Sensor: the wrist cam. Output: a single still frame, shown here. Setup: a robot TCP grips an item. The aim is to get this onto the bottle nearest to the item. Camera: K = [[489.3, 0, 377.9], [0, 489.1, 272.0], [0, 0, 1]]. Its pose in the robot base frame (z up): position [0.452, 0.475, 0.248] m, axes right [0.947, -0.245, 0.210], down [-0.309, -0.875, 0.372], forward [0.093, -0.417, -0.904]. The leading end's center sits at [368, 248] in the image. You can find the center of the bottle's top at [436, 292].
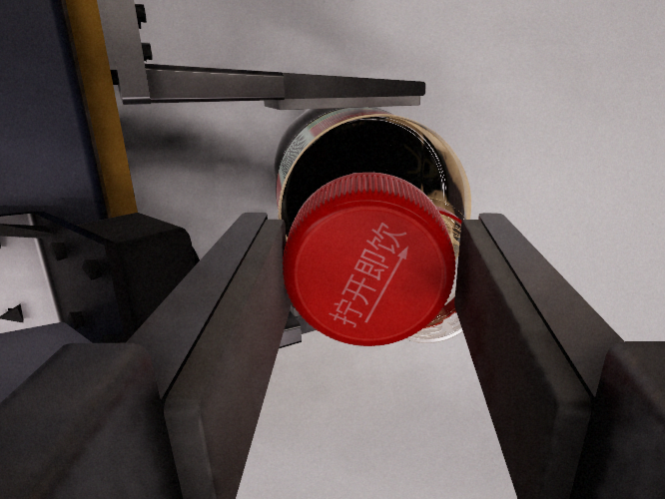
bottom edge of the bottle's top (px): [433, 344]
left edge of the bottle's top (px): [377, 297]
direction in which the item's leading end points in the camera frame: [-0.03, -0.43, 0.90]
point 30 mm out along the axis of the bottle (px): [497, 371]
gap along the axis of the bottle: 2.8 mm
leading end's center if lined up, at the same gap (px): [440, 297]
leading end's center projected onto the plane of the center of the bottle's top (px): [366, 244]
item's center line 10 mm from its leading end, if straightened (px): [380, 268]
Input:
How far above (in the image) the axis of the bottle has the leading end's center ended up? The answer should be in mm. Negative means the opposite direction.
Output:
11.7
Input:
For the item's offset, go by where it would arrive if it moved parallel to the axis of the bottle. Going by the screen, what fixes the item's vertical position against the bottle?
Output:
Bring it lower
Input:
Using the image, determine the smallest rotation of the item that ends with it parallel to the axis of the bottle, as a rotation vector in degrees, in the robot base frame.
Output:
[0, 11, 0]
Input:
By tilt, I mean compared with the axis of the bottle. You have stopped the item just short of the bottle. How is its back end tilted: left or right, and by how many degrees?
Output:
Left, 10.7°
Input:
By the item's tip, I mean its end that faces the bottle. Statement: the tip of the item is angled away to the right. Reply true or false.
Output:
true
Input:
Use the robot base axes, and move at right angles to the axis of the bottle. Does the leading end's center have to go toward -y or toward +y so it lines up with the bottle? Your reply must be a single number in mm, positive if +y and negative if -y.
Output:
-15.1
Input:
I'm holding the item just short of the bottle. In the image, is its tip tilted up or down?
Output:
Up
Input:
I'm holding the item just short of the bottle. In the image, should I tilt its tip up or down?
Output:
Down
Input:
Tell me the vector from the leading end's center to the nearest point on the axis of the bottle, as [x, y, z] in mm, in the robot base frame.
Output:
[11.4, -15.1, 0.0]
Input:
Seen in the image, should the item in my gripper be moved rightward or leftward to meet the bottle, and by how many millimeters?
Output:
Rightward, 14.8 mm
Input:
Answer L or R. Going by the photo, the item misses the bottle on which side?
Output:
L
